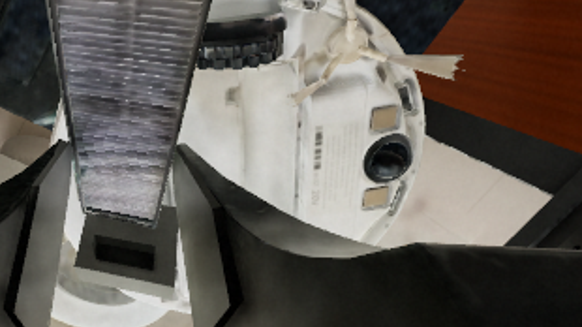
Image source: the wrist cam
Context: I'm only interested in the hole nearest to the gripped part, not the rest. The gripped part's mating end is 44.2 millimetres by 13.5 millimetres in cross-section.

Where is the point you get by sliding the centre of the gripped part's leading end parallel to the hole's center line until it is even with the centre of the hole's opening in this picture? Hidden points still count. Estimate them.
x=123, y=265
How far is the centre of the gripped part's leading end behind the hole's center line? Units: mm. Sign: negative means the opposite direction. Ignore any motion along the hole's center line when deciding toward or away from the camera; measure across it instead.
-10
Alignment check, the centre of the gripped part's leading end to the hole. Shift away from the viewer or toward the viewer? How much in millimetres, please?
away, 10 mm
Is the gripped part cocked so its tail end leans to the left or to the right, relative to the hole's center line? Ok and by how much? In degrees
right, 3°
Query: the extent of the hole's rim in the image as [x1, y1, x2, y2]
[92, 235, 154, 270]
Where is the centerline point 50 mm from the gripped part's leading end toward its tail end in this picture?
x=117, y=163
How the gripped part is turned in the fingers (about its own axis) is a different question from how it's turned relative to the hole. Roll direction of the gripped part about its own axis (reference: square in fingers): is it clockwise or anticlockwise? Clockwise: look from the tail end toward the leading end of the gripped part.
clockwise
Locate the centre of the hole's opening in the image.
x=122, y=252
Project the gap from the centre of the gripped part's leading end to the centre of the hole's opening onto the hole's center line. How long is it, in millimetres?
Unclear from this far: roughly 89 to 121 mm. A closer look would help.
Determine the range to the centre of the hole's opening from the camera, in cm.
30.9 cm
